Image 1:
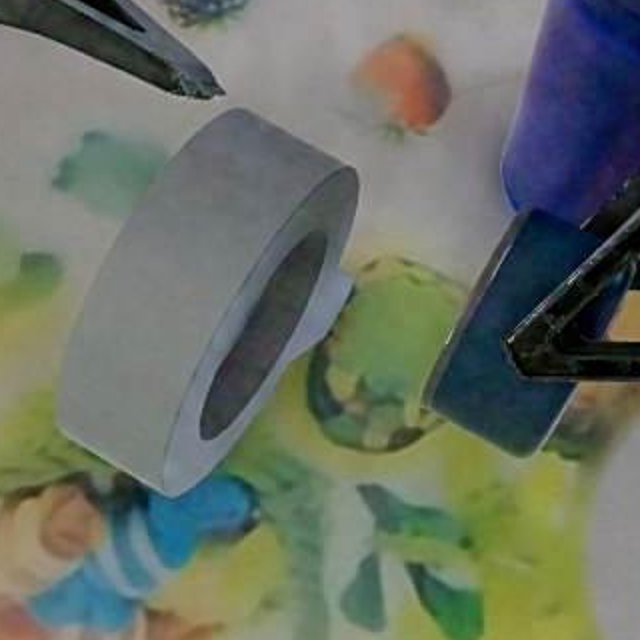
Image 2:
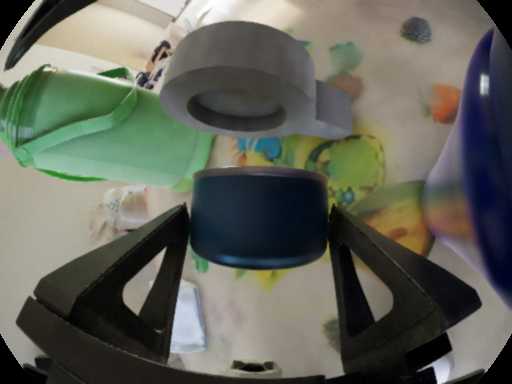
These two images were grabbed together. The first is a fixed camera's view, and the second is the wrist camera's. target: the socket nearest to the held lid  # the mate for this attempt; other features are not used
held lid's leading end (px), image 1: (471, 303)
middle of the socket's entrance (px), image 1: (264, 336)
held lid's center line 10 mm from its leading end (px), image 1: (500, 318)
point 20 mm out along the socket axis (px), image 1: (319, 367)
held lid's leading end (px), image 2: (260, 177)
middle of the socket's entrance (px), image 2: (236, 114)
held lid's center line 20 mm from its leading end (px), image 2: (259, 215)
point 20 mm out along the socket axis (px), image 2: (233, 139)
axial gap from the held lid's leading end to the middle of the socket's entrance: 50.5 mm
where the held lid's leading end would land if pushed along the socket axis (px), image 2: (268, 93)
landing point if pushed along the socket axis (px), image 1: (331, 224)
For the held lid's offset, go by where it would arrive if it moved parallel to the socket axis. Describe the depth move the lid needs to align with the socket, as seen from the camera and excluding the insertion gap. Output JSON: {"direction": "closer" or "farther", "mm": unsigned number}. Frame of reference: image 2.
{"direction": "farther", "mm": 36.1}
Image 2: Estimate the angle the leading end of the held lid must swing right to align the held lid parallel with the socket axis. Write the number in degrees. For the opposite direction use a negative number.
3
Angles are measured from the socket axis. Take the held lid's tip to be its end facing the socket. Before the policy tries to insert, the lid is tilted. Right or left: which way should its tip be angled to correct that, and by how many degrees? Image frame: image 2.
Right, 3 degrees
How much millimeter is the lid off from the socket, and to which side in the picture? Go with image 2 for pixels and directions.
19.4 mm to the right
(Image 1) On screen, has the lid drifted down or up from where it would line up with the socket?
Up
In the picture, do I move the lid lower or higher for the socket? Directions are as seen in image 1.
Move it lower in the picture.
